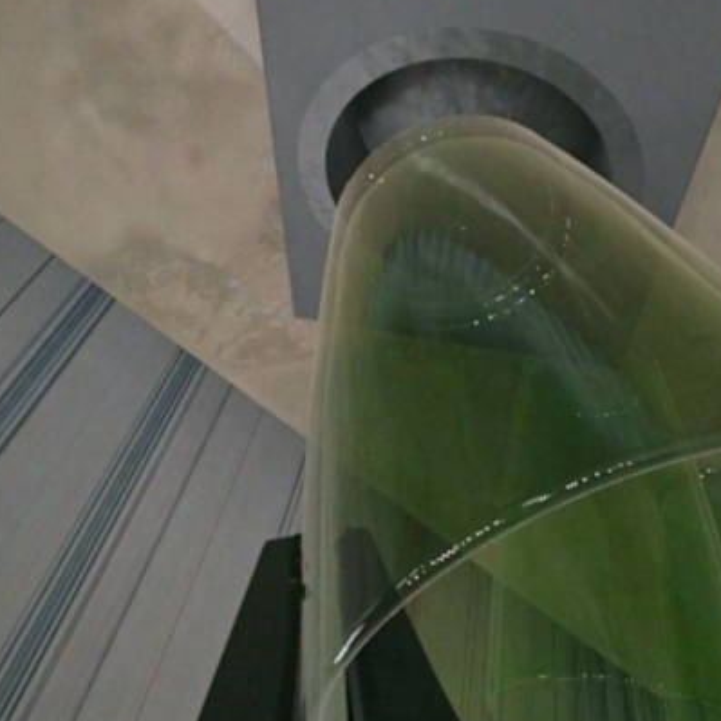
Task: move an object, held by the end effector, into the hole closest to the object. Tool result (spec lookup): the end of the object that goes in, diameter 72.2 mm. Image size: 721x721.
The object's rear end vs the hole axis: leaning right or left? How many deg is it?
right, 20.3 degrees

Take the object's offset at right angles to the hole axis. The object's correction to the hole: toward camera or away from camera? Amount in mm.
Toward camera, 2.1 mm.

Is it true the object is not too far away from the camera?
No

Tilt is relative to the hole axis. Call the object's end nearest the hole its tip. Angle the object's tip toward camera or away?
toward

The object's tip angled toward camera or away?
away

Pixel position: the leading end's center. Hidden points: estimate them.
(453, 222)

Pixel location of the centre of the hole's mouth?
(463, 186)

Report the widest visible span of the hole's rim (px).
289 px

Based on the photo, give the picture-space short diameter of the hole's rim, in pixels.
226 px

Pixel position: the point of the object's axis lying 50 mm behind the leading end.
(524, 380)

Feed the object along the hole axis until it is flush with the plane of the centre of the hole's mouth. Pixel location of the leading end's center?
(458, 192)
